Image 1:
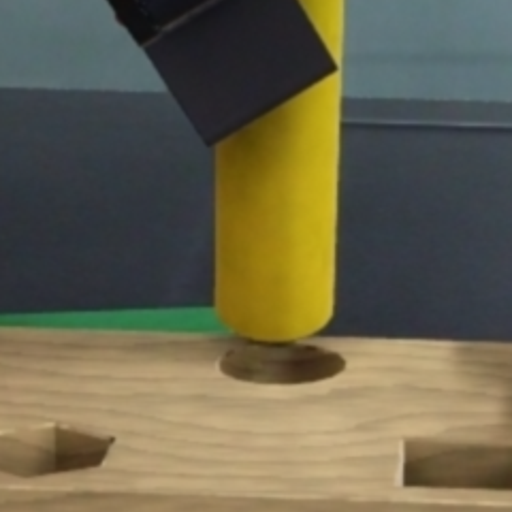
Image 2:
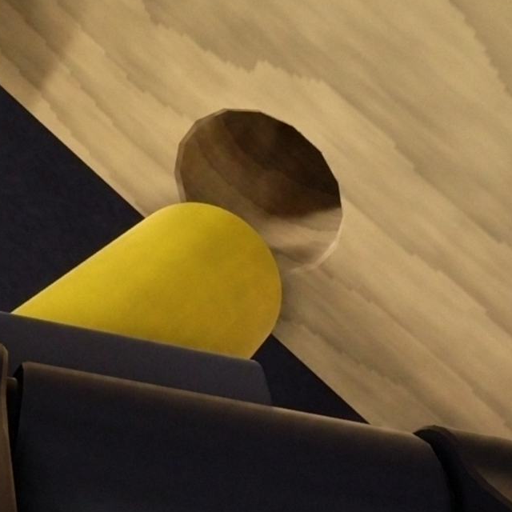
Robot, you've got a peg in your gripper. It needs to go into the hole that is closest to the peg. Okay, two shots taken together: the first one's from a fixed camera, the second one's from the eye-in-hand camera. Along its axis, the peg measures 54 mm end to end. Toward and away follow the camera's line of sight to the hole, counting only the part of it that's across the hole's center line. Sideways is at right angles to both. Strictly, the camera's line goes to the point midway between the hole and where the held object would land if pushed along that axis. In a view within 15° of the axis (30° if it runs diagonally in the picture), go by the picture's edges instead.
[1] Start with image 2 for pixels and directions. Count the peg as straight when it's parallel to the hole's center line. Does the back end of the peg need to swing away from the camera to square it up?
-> Yes
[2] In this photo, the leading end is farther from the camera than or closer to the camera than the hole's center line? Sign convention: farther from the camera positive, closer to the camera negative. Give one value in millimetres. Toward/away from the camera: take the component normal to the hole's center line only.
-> 8.5
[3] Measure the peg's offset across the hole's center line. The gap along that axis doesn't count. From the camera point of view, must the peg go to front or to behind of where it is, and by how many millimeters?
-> To front, 8.5 mm
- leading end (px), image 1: (273, 313)
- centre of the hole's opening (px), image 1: (280, 363)
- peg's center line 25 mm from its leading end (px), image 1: (276, 151)
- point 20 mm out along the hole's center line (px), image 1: (281, 215)
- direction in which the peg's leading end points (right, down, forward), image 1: [-0.06, 0.82, 0.56]
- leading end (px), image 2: (203, 281)
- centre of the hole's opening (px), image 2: (257, 194)
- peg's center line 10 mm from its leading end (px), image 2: (161, 320)
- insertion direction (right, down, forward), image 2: [0.51, -0.53, 0.68]
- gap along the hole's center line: 4.2 mm
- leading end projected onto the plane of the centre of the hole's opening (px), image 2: (224, 257)
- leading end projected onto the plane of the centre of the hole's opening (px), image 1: (273, 343)
